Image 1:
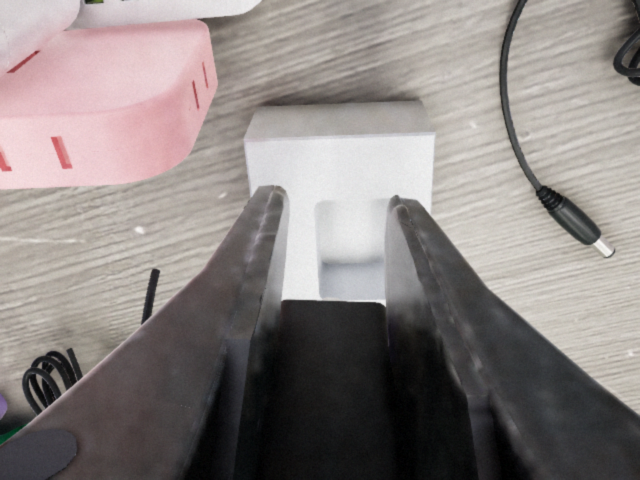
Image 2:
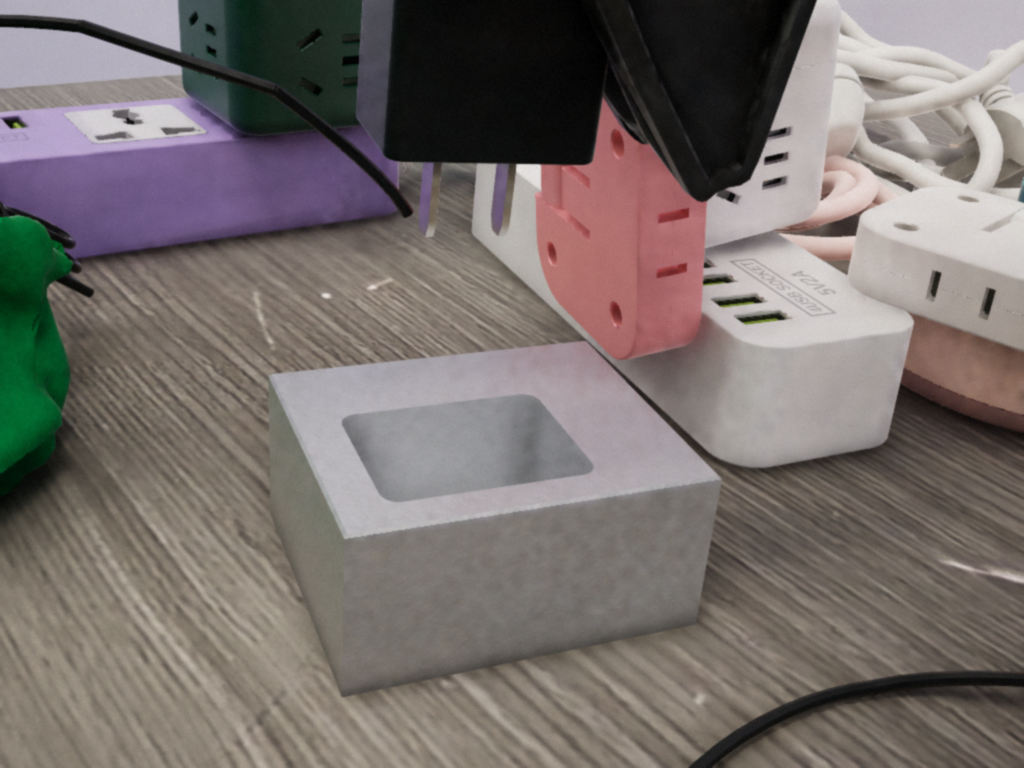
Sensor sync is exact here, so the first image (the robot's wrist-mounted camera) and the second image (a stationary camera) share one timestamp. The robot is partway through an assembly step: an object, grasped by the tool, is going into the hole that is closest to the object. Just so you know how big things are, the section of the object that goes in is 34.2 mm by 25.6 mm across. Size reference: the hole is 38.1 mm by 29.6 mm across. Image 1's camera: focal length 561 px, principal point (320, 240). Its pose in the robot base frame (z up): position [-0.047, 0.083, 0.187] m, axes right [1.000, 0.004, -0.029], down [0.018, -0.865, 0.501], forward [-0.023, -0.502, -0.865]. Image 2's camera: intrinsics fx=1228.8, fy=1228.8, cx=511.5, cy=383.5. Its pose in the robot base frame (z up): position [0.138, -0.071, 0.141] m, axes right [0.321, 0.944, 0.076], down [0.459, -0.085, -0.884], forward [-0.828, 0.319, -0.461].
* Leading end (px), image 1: (330, 319)
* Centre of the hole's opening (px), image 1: (362, 252)
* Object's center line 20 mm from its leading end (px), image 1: (329, 368)
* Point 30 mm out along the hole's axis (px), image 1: (366, 308)
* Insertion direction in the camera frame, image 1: [0.03, -0.50, 0.86]
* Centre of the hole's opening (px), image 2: (465, 443)
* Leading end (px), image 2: (462, 233)
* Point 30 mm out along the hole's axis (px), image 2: (476, 285)
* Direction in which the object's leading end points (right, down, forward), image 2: [-0.11, 0.89, 0.44]
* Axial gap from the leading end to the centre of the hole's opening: 35.3 mm
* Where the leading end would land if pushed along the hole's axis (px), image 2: (451, 416)
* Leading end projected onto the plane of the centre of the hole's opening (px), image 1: (332, 250)

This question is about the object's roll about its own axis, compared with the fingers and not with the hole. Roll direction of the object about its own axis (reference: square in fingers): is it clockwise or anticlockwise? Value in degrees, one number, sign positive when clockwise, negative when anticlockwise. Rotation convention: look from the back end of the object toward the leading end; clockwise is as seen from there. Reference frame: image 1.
-1

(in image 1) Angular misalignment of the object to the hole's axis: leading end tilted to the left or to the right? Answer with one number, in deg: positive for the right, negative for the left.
0

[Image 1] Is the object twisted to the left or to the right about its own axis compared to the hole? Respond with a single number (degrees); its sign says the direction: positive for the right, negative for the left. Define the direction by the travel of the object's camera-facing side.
4

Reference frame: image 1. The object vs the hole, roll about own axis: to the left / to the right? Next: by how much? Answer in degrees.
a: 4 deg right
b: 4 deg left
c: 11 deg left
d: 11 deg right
a

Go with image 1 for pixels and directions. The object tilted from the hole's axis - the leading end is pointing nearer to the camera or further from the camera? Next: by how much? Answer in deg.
2 deg further

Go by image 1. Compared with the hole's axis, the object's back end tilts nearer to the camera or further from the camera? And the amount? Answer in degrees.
2 deg nearer

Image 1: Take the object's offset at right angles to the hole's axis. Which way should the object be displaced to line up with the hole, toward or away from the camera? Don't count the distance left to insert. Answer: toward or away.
away

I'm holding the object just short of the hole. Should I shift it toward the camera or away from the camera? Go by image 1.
I should shift it away from the camera.
